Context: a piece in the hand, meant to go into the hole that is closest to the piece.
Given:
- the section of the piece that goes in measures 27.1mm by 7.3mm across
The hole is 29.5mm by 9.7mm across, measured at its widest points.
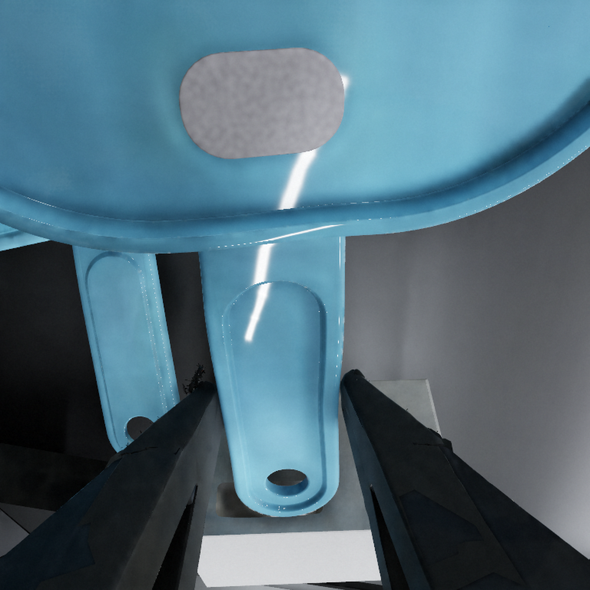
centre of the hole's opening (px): (269, 498)
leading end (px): (287, 507)
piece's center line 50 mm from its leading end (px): (282, 376)
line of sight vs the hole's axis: 18.4°
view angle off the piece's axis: 31.1°
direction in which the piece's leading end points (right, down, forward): [0.01, 0.81, 0.59]
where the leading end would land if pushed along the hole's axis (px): (287, 508)
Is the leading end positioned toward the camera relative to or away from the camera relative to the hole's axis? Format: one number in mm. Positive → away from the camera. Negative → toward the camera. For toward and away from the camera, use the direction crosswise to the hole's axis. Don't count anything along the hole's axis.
-3
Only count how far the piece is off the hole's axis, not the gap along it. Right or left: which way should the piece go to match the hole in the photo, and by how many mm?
Left, 5 mm
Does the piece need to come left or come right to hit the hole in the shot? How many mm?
Left, 5 mm
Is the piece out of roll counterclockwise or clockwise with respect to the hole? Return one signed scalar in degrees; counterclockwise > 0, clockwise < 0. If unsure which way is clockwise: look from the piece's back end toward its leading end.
0.5
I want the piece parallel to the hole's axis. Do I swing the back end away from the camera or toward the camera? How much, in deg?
toward, 13.6°
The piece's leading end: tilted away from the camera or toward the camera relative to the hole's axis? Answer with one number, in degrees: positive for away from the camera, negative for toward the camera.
-13.6
